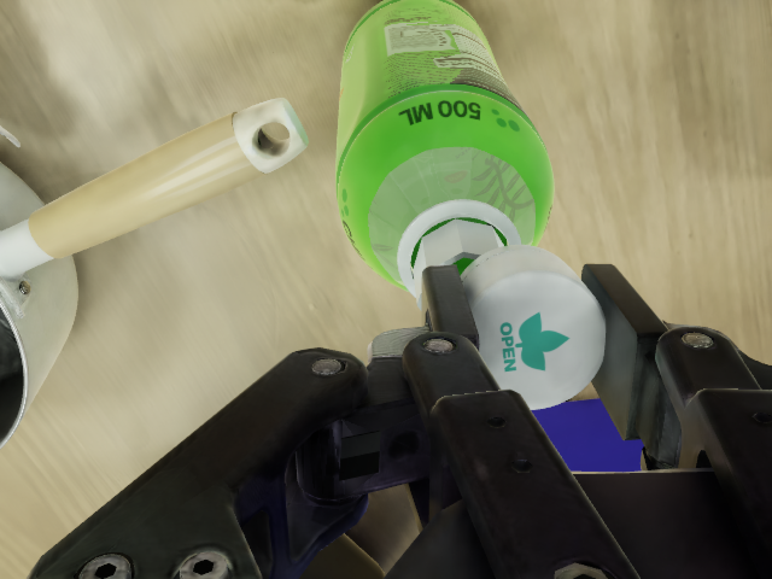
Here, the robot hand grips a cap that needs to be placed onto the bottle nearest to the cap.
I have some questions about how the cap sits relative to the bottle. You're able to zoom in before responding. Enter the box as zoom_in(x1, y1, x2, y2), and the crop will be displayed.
zoom_in(350, 130, 640, 420)
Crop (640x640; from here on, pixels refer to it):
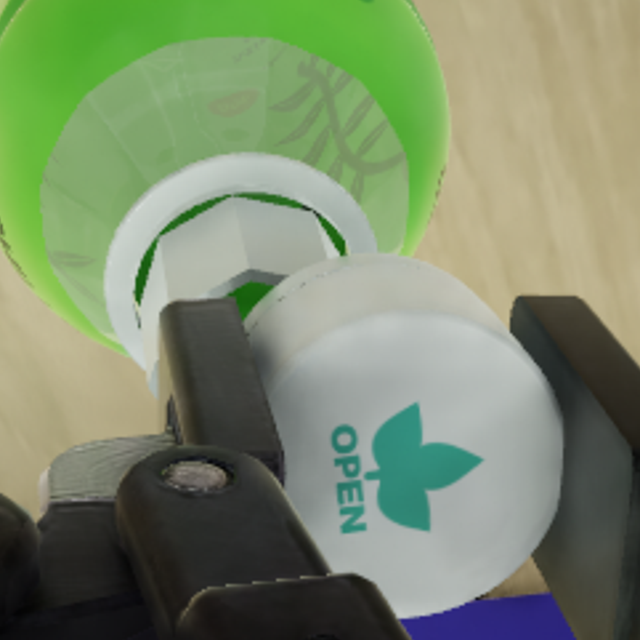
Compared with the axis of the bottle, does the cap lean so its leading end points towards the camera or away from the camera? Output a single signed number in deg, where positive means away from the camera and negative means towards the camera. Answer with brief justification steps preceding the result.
Leading end at (365, 395)
20 mm back along its center line: (403, 467)
If it were straight, that would be at (403, 515)
The difference has a component of 41.7 px towards the camera
At about 8.87 px/mm, that's 41.7 / 8.87 = 4.7 mm
Its back end leans asin(4.7 / 20) = 14° that way, so its leading end points away from the camera
Answer: +14
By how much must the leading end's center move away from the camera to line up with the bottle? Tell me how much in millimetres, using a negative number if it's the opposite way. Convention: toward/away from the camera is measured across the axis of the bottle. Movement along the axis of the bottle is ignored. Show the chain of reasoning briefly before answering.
Leading end at (365, 395), bottle at (261, 369)
Gap along the axis ≈ 10.5 mm
Pushed straight on, it lands at (348, 342)
Its miss has a component of 3.7 px towards the camera
Scale that way ≈ 7.94 px/mm
Offset = 3.7 / 7.94 = 0.5 mm
Answer: +0.5
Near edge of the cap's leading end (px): (327, 258)
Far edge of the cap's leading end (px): (401, 526)
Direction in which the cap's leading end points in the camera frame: [-0.01, -0.30, 0.96]
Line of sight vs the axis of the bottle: 33 degrees
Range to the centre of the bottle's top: 18.3 cm
